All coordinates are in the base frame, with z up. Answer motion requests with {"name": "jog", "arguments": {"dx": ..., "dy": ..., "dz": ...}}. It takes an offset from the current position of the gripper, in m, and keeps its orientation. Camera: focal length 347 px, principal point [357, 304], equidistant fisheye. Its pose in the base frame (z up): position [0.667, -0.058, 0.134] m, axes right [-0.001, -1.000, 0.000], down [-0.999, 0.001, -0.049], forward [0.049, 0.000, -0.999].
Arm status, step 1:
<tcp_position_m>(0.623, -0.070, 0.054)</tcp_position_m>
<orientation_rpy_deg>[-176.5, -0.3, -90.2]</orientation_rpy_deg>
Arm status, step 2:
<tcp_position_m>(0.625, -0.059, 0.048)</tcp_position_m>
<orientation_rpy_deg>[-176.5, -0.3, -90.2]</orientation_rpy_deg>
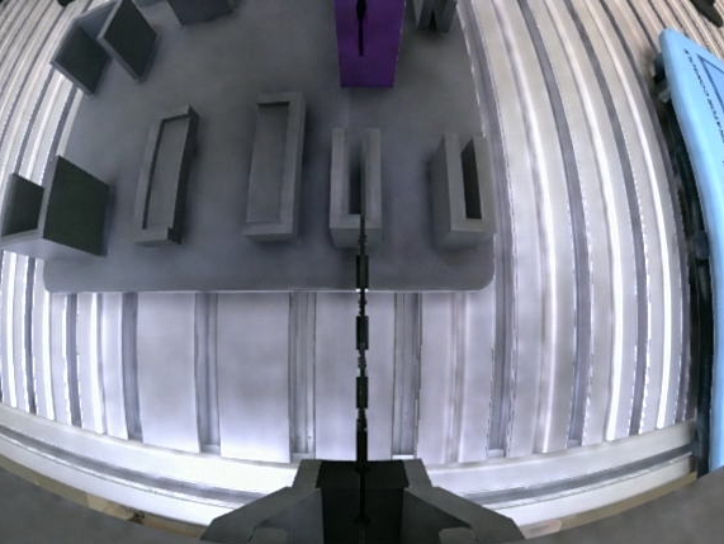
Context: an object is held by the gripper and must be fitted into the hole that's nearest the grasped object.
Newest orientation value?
[-176.5, -0.3, -90.2]
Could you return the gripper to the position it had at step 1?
{"name": "jog", "arguments": {"dx": -0.002, "dy": -0.011, "dz": 0.006}}
